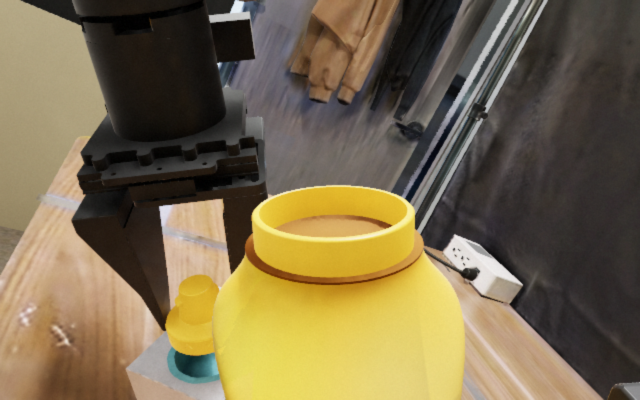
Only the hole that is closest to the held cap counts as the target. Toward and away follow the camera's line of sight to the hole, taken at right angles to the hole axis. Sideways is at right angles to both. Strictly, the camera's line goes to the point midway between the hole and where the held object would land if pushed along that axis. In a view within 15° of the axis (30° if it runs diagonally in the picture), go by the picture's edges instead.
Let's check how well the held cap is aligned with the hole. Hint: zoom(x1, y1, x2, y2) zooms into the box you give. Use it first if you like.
zoom(160, 230, 330, 400)
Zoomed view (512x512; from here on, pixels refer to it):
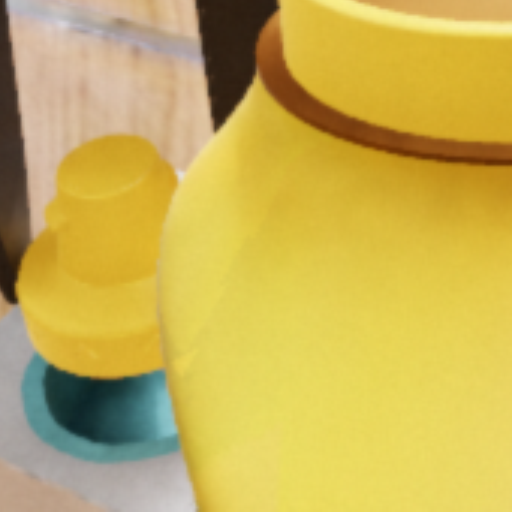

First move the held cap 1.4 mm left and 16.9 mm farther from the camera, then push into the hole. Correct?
Yes. It's already straight, so go ahead.

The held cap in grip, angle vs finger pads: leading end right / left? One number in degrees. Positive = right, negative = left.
0

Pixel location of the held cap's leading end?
(139, 294)

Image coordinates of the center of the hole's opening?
(148, 361)

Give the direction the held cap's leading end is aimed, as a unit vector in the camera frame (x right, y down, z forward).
[0.07, 0.88, 0.47]

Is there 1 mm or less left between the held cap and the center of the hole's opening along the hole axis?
No

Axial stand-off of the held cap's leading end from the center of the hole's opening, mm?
32.3 mm

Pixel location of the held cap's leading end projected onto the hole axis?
(118, 240)

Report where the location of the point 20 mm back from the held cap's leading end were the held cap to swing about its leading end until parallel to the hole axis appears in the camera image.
(119, 210)

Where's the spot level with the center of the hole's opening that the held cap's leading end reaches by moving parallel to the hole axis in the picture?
(169, 418)
